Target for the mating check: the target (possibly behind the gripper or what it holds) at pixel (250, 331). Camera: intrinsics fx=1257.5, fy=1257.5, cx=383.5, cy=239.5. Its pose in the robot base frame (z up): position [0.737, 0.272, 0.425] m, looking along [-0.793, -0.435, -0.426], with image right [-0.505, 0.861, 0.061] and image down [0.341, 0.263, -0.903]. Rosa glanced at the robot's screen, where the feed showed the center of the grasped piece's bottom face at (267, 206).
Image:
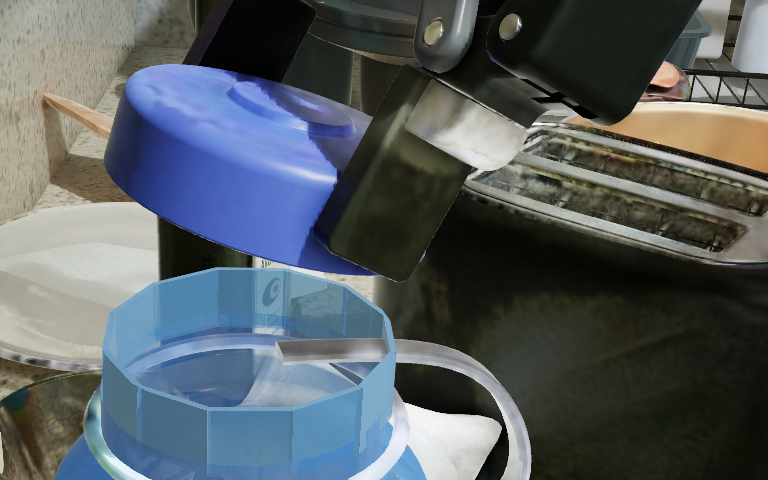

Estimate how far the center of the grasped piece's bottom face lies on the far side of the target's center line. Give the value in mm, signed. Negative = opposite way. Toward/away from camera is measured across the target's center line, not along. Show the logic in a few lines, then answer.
Bottom at (267, 206), target at (250, 331)
Gap along the axis ≈ 32.5 mm
Pushed straight on, it lands at (264, 337)
Its miss has a component of 5.9 px closer to the camera
Scale that way ≈ 2.2 px/mm
Offset = 5.9 / 2.2 = 2.7 mm
So: -2.7
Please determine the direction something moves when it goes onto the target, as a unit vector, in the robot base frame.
[0.00, 0.00, -1.00]
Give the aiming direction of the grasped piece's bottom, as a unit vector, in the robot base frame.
[0.22, -0.12, -0.97]
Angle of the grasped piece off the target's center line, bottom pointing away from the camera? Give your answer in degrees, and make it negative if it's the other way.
-6
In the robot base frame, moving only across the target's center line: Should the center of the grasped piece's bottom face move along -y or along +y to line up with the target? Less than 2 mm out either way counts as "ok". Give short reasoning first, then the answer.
Move right ≈ -3.2 mm, along [-0.57, 0.82, 0.00]
Move farther from the camera ≈ 2.7 mm, along [-0.82, -0.57, 0.00]
y: -3.2 × 0.82 + 2.7 × -0.57 = -4.2 mm
So: -y
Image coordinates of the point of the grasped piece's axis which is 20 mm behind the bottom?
(291, 118)
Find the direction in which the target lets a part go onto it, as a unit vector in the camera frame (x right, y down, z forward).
[-0.06, 0.90, 0.43]
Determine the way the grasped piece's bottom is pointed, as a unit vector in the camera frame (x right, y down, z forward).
[-0.28, 0.92, 0.29]
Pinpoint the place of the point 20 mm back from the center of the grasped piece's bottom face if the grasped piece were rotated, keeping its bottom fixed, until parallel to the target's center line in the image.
(269, 118)
